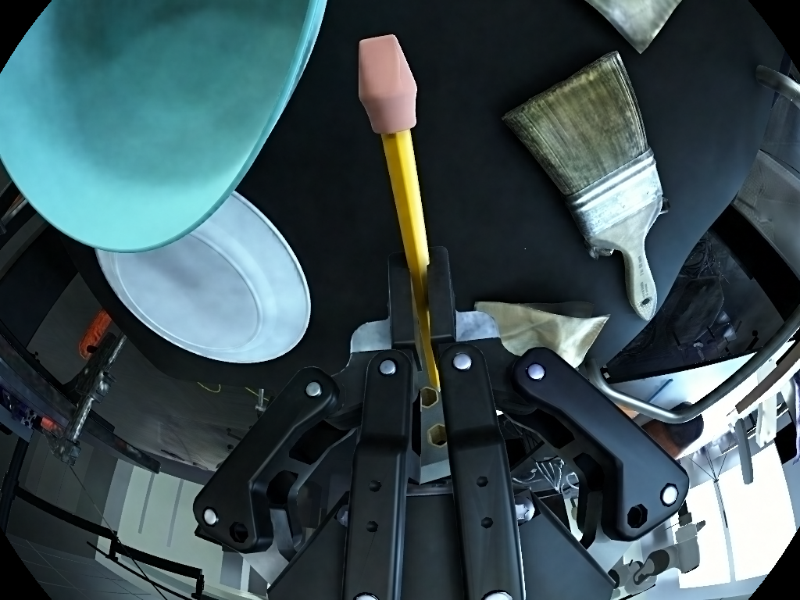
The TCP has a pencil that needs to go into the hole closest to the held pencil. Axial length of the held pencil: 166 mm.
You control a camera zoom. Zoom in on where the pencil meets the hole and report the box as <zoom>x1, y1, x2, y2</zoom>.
<zoom>400, 320, 500, 420</zoom>
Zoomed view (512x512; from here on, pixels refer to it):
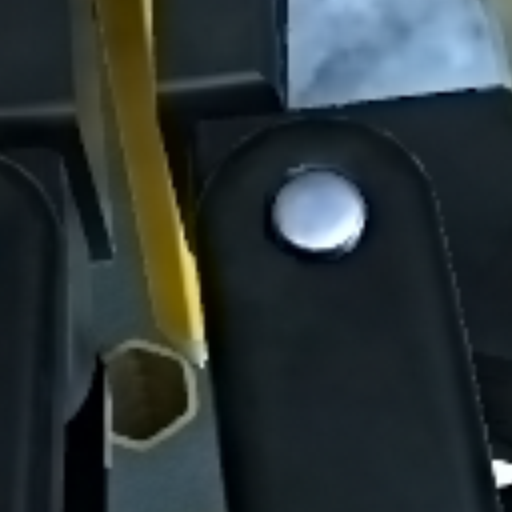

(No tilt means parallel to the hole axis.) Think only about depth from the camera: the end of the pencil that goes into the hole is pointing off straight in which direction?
Away from the camera

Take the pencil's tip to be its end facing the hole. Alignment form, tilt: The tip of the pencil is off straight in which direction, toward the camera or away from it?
The tip is off straight by 3° away from the camera.

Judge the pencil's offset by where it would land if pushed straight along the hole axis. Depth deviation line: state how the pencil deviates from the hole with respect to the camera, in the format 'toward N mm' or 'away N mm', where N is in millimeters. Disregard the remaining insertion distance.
toward 3 mm

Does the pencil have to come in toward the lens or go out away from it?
out

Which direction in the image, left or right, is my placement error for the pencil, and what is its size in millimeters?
Right, 7 mm

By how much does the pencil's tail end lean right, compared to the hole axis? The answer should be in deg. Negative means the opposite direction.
1

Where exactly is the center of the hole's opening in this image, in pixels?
(137, 393)

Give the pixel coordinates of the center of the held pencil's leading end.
(197, 366)

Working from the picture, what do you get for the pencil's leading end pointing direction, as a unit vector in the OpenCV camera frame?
[0.16, 0.66, 0.73]

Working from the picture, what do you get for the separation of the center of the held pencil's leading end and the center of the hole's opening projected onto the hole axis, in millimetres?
9

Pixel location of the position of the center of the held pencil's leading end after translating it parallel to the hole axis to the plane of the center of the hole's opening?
(203, 400)

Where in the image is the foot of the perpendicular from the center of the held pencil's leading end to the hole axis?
(128, 359)
